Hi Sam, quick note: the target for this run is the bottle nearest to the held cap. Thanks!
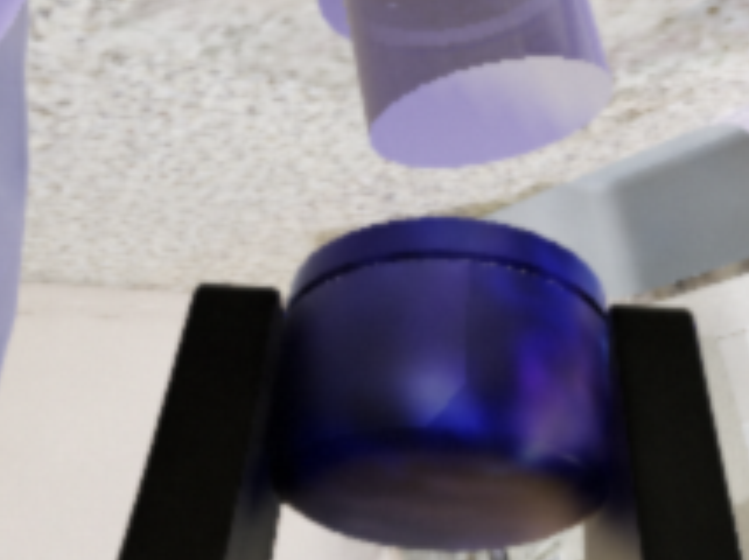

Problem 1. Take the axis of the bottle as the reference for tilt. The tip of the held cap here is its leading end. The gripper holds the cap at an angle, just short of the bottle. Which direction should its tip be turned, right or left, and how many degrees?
Left, 11 degrees
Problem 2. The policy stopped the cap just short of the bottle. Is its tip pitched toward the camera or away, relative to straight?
Its tip is pitched away from the camera.
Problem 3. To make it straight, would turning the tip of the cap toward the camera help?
Yes
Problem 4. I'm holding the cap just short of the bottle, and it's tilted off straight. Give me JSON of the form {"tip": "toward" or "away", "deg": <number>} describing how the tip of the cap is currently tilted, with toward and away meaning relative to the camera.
{"tip": "away", "deg": 21}
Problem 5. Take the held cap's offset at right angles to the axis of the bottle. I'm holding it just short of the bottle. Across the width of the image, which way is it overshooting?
To the left.
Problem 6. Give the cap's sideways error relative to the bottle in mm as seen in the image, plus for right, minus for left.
-8.4 mm
